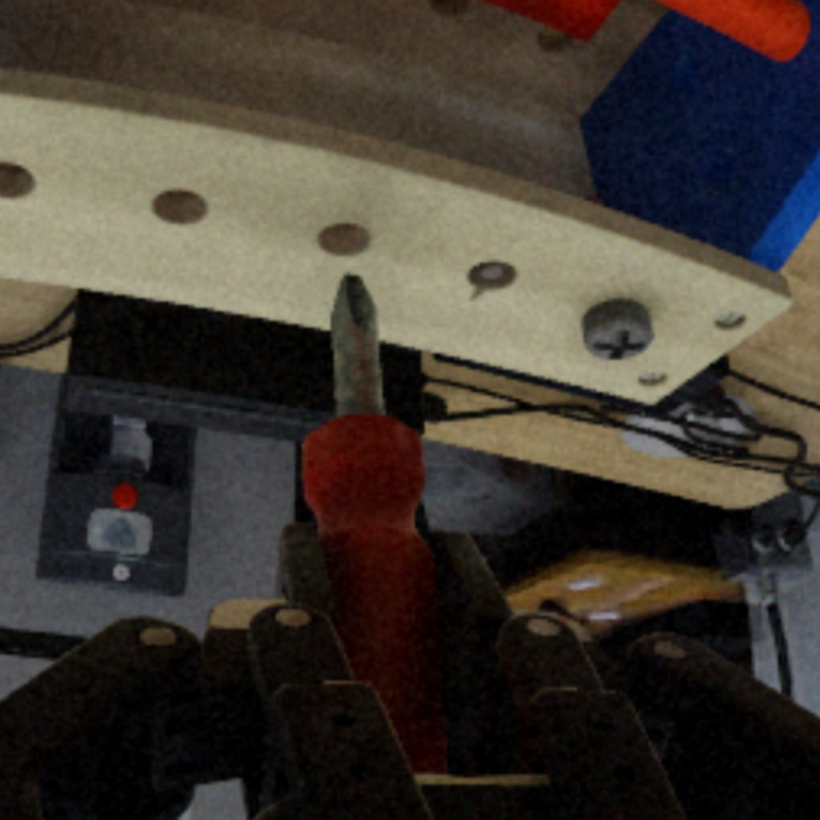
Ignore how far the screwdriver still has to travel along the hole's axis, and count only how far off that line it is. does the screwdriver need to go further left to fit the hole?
yes

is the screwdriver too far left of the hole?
no

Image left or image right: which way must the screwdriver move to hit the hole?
Image left

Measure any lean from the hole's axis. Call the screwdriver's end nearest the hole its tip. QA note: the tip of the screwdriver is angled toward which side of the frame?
Left

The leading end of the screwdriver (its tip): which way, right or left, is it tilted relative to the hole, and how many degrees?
Left, 2°

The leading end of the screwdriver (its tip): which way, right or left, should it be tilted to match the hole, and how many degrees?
Right, 2°

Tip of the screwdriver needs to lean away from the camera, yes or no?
No

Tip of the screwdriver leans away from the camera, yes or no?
Yes

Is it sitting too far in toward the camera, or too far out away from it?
Too far out away from it

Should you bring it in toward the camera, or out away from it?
In toward the camera
